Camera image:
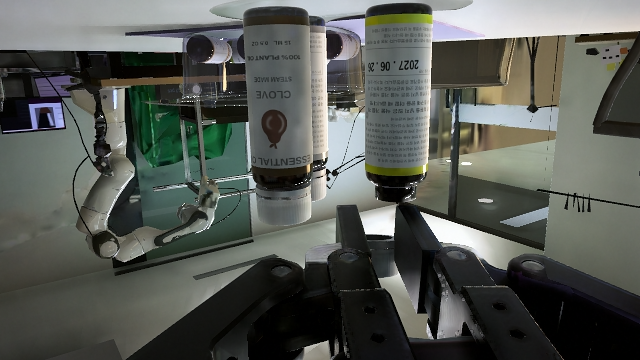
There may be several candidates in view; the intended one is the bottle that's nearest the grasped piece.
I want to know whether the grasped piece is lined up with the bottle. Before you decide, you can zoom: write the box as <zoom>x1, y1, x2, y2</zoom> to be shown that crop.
<zoom>280, 170, 420, 310</zoom>
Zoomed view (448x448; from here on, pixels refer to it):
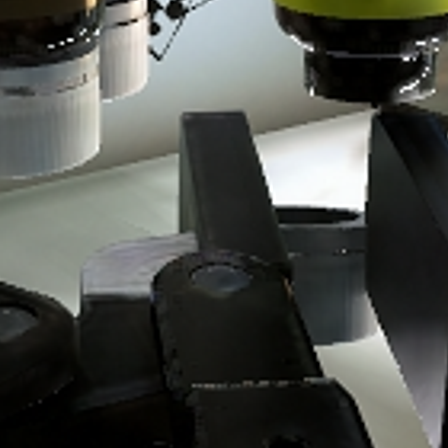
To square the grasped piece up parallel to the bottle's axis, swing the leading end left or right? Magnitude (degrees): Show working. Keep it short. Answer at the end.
Leading end at [292, 215]
10 mm back along its center line: [292, 297]
If it were straight, that would be at [292, 291]
The difference has a component of 0.7 px right
At about 8.24 px/mm, that's 0.7 / 8.24 = 0.1 mm
Its rear end leans asin(0.1 / 10) = 1° that way, so its leading end points left
Answer: Right, 1 degree
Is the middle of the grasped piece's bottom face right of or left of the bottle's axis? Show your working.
Leading end at [292, 215], bottle at [369, 85]
Gap along the axis ≈ 14.9 mm
Pushed straight on, it lands at [293, 97]
Its miss has a component of 76.3 px left
Scale that way ≈ 8.39 px/mm
Offset = 76.3 / 8.39 = 9.1 mm
Answer: Left
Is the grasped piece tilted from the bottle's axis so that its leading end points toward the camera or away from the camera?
Away
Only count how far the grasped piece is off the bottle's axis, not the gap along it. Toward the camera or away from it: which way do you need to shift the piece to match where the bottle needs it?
Away
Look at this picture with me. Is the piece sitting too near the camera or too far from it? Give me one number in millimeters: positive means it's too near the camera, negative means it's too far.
+5.7 mm
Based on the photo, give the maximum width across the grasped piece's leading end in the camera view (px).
178 px
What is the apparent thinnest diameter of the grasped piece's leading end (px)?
23 px
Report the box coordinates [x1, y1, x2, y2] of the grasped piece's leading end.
[204, 204, 382, 227]
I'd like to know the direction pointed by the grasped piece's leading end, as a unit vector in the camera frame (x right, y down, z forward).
[0.00, -1.00, -0.01]
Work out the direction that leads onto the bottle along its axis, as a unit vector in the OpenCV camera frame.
[-0.02, -0.97, -0.24]
